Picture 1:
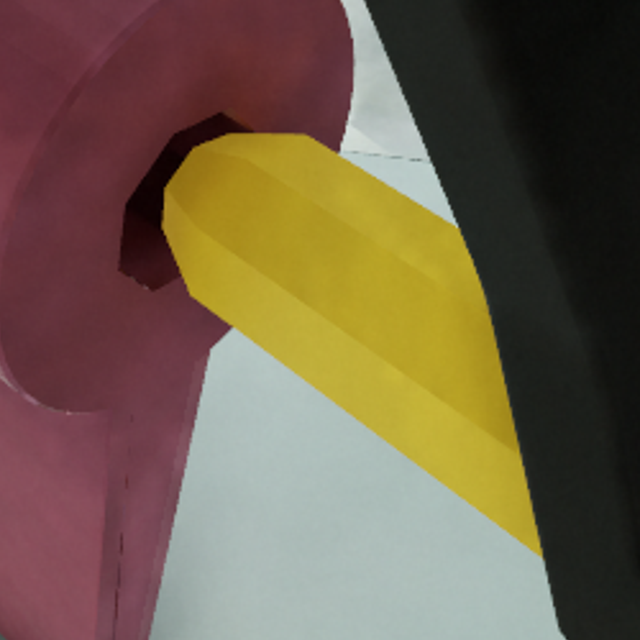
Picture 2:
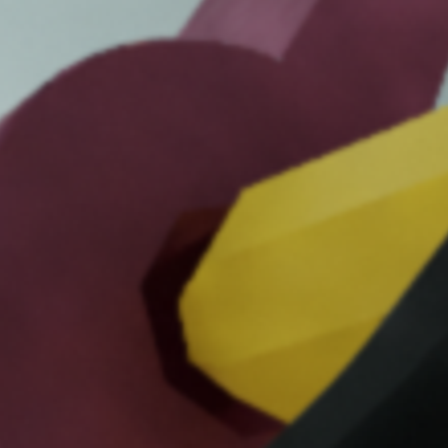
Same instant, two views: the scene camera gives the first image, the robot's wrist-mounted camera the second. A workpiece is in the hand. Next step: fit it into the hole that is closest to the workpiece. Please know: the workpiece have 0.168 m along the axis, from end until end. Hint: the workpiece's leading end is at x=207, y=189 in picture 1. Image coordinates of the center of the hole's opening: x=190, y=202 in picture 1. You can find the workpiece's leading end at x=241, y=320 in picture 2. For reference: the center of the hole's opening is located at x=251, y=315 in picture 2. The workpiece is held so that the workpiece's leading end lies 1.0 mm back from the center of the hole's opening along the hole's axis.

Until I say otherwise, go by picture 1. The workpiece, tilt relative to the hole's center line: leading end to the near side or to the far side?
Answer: Far side
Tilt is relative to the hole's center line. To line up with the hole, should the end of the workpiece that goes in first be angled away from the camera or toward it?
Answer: toward
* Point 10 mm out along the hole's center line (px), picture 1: x=266, y=252
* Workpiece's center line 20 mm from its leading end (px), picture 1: x=354, y=289
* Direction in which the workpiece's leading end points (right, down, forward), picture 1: [-0.65, -0.51, 0.56]
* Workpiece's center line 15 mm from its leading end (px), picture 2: x=360, y=280
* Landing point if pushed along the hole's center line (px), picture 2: x=234, y=324
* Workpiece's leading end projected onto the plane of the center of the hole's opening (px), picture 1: x=199, y=185
